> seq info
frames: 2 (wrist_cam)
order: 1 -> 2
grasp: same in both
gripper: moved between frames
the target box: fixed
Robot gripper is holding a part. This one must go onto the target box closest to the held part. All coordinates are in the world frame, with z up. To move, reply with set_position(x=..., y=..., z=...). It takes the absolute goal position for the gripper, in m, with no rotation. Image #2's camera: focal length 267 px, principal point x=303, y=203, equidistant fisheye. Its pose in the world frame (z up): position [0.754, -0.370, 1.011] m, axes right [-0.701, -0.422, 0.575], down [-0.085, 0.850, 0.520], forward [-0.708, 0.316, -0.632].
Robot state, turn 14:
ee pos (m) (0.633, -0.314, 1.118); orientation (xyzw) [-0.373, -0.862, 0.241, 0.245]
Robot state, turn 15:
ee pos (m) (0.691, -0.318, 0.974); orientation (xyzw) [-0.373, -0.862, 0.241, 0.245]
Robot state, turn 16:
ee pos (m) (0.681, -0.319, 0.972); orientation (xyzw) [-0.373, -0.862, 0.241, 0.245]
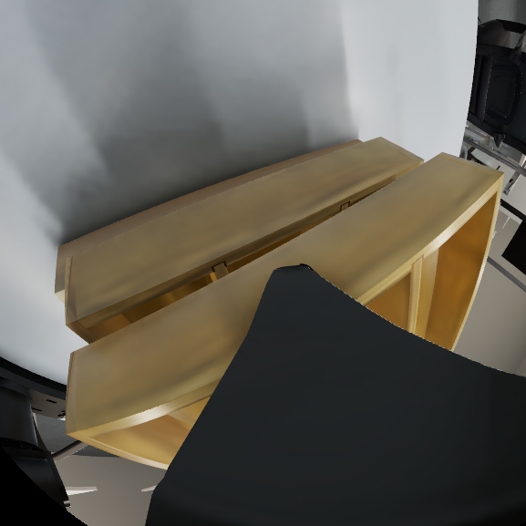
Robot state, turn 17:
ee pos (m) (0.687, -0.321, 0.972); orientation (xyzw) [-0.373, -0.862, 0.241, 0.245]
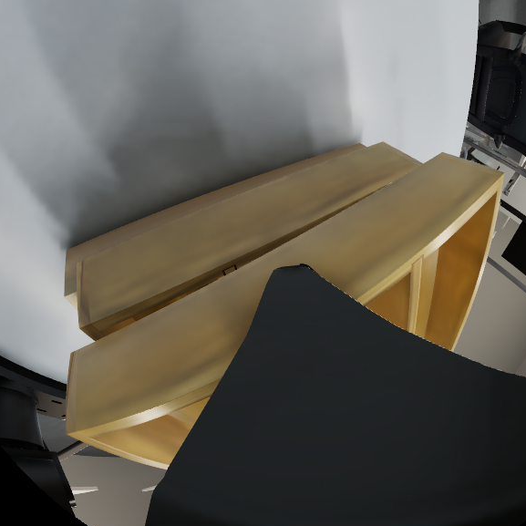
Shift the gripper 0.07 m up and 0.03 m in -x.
set_position(x=0.657, y=-0.321, z=1.042)
